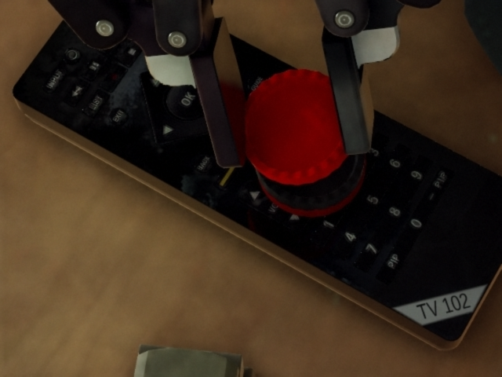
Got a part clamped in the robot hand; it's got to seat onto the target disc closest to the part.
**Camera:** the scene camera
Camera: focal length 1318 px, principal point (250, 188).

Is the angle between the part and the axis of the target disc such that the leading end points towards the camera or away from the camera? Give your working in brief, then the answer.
Leading end at (299, 130)
10 mm back along its center line: (292, 118)
If it were straight, that would be at (300, 115)
The difference has a component of 2.7 px towards the camera
At about 3.27 px/mm, that's 2.7 / 3.27 = 0.8 mm
Its tail end leans asin(0.8 / 10) = 5° that way, so its leading end points away from the camera
Final answer: Away

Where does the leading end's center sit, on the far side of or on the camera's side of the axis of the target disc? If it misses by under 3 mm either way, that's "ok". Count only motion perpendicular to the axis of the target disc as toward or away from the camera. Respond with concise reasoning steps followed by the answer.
Leading end at (299, 130), target disc at (309, 152)
Gap along the axis ≈ 17.5 mm
Pushed straight on, it lands at (299, 155)
Its miss has a component of 3.5 px towards the camera
Scale that way ≈ 3.09 px/mm
Offset = 3.5 / 3.09 = 1.1 mm
Final answer: ok

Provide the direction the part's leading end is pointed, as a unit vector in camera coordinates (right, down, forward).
[0.24, 0.30, 0.92]
